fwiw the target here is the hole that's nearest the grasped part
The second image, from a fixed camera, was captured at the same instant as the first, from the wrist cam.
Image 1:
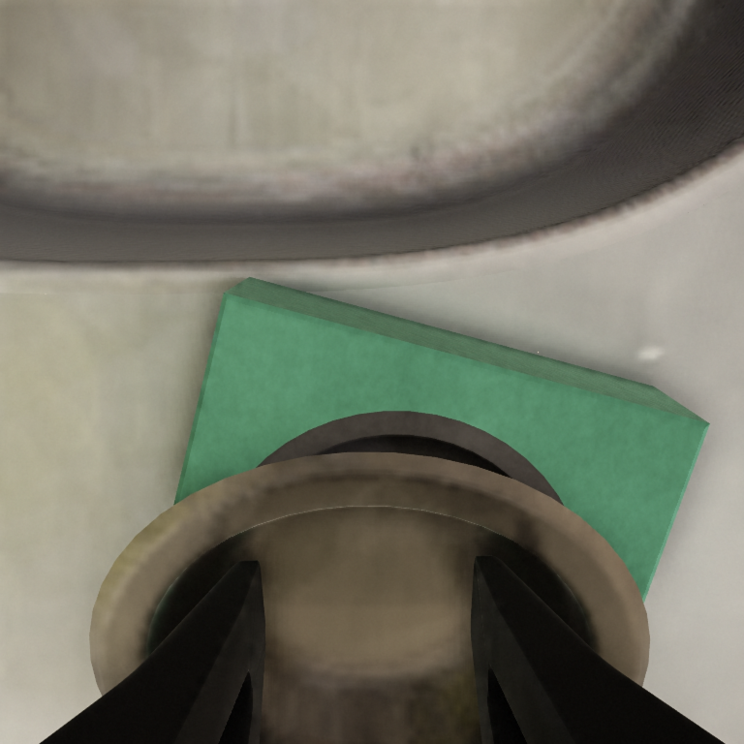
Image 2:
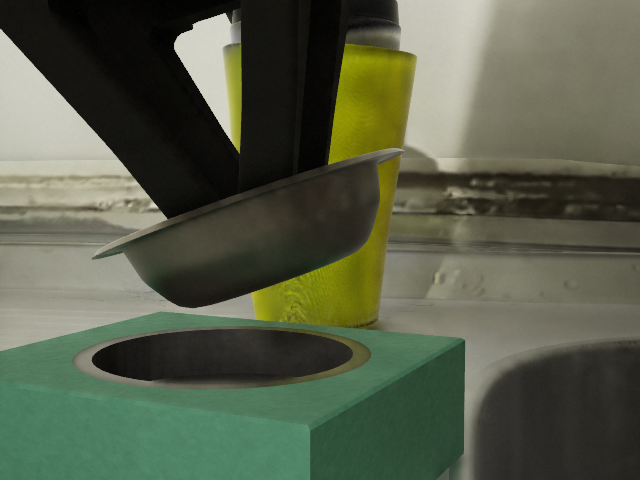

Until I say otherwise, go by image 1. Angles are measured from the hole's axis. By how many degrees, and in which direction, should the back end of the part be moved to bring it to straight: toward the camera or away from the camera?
19.4°, toward the camera

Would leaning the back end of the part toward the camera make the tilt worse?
No

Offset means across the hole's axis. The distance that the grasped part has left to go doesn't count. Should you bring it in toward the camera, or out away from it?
Out away from it

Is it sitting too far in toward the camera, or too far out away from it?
Too far in toward the camera

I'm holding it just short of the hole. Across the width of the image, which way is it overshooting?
To the left.
